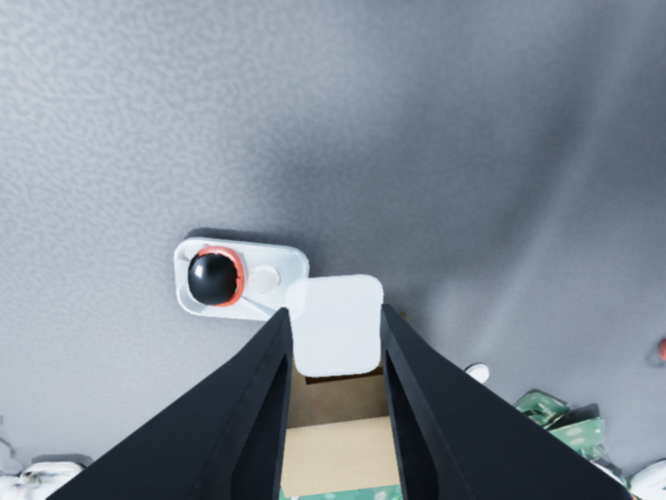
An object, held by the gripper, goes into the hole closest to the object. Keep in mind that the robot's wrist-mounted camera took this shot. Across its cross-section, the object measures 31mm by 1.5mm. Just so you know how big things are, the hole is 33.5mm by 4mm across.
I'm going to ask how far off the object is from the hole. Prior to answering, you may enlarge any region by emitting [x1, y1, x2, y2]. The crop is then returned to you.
[230, 210, 430, 410]
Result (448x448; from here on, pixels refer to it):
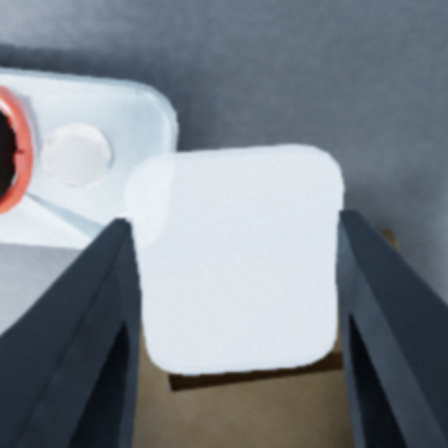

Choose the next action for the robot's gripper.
Swing the object's tail end 5° left and 8° away from the camera, pivoting on its leading end. Move the object 3.3 mm right. Then slide it straight in.

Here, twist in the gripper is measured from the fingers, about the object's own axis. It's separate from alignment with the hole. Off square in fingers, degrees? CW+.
-3°

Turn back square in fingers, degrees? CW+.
+3°
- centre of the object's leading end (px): (243,367)
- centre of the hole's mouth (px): (263,370)
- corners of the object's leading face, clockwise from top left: (169,368), (316,357), (317,365), (169,376)
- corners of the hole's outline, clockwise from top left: (167,374), (358,349), (362,366), (166,392)
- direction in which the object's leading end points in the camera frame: [0.04, 0.82, 0.57]
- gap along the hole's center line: 1.5 mm
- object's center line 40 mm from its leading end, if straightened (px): (206,170)
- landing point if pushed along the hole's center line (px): (244,373)
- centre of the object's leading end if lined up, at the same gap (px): (262,364)
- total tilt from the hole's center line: 10°
